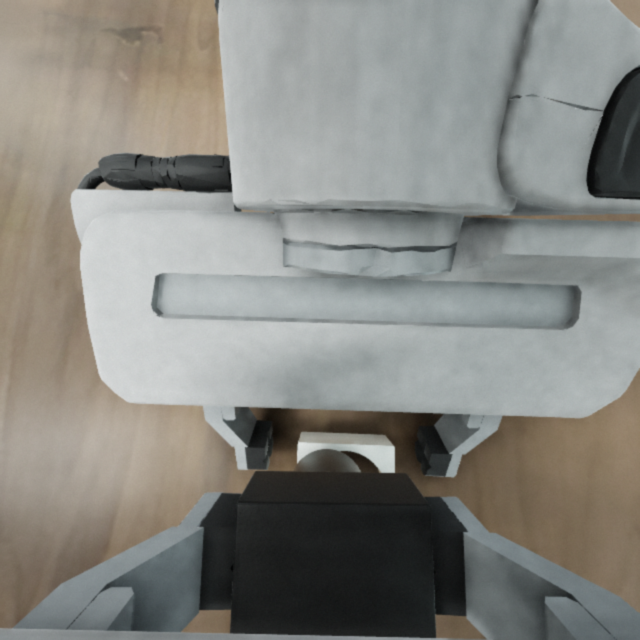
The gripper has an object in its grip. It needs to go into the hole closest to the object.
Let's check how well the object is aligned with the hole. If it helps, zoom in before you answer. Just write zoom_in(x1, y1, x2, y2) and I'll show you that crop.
zoom_in(210, 360, 490, 640)
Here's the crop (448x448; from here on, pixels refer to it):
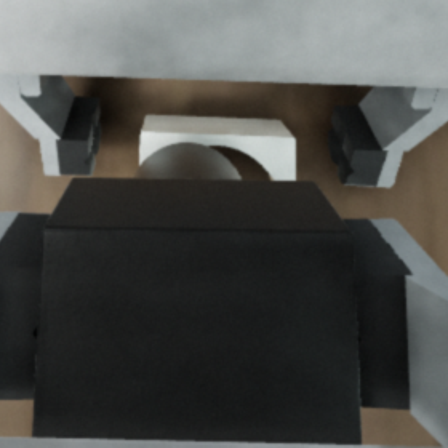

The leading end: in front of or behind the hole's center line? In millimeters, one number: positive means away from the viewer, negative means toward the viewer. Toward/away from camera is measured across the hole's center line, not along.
-5

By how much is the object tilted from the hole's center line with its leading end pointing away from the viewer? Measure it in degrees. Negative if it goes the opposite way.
-1.1

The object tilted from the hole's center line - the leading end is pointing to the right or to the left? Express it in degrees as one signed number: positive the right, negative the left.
0.0

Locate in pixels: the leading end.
(186, 205)

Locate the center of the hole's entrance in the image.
(216, 219)

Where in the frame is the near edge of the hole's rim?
(208, 145)

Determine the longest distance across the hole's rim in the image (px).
151

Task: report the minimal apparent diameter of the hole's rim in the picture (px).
137

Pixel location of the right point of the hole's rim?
(285, 211)

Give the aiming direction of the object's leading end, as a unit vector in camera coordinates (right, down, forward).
[0.01, 0.14, 0.99]

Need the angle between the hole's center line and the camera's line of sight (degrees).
25.8

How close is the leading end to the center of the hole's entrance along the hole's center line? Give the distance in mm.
1 mm

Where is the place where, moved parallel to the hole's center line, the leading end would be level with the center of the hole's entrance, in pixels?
(186, 203)
